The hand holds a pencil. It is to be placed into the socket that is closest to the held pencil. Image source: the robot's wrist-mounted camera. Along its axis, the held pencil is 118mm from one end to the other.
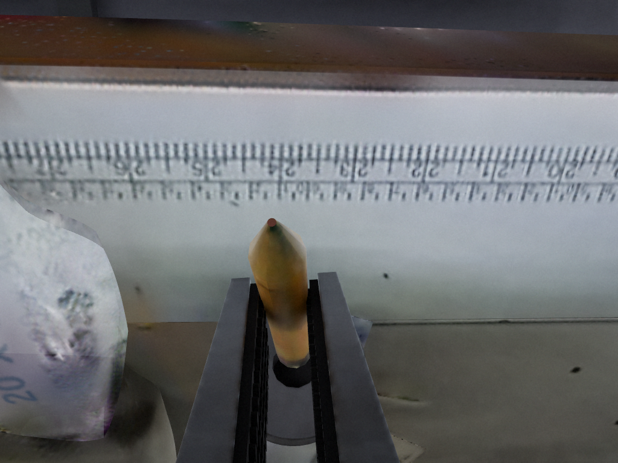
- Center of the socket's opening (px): x=294, y=364
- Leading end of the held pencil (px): x=294, y=350
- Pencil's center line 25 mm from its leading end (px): x=291, y=336
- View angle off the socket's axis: 12°
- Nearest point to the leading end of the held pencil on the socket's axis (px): x=295, y=358
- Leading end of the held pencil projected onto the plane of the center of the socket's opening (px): x=293, y=358
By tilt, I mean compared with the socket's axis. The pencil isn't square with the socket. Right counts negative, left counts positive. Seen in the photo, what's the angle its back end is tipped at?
3°
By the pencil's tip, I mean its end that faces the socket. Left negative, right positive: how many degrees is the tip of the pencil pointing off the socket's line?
3°
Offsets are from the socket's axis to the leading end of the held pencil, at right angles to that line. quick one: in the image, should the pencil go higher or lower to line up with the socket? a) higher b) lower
b
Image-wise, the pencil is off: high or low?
High
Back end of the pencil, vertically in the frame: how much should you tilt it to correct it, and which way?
4°, up
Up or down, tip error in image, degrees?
Up 4°
